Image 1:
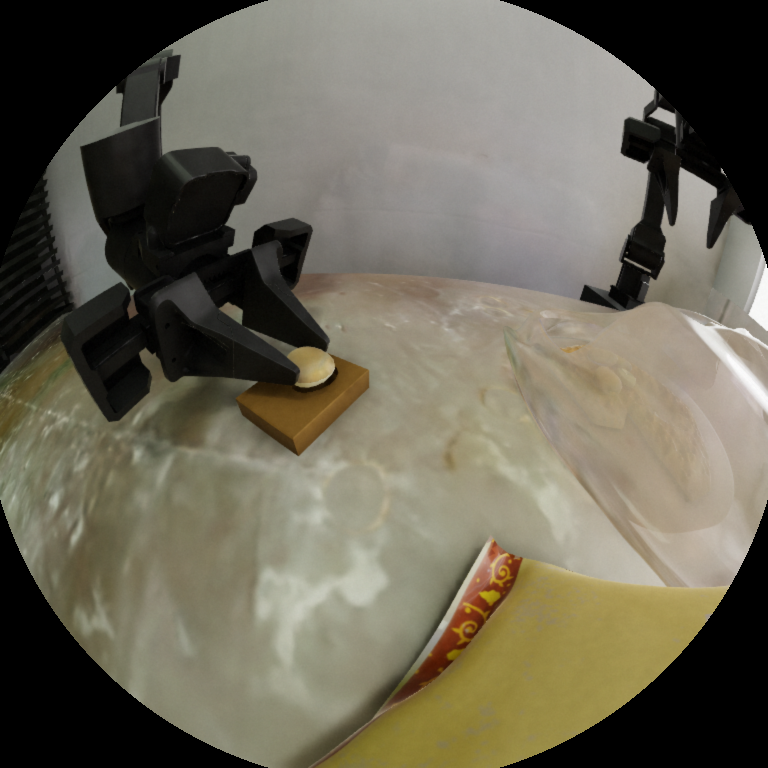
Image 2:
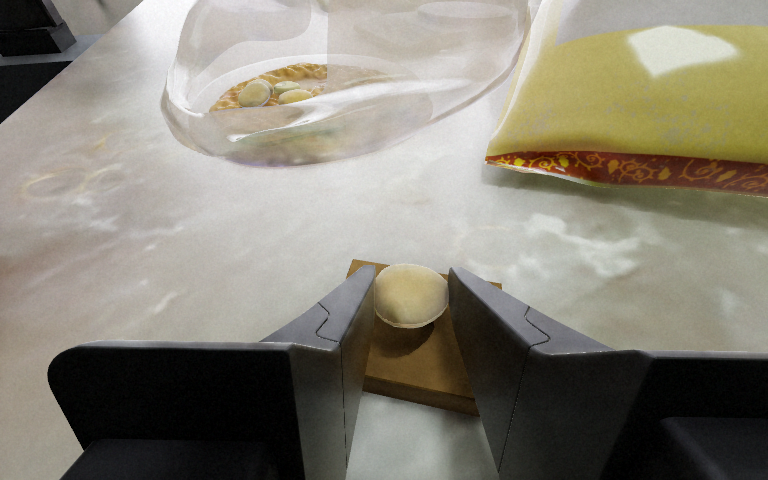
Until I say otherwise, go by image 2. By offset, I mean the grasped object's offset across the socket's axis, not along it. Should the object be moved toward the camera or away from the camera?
toward the camera

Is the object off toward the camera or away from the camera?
away from the camera

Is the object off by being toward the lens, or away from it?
Away from the lens, 3.4 mm.

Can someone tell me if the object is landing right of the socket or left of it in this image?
It's landing right of it.

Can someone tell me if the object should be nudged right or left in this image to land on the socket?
It should be nudged left.

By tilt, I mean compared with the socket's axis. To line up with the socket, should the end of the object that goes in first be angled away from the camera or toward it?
away

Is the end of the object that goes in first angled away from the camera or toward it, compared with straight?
toward

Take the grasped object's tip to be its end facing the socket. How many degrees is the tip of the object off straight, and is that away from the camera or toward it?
8.0°, toward the camera
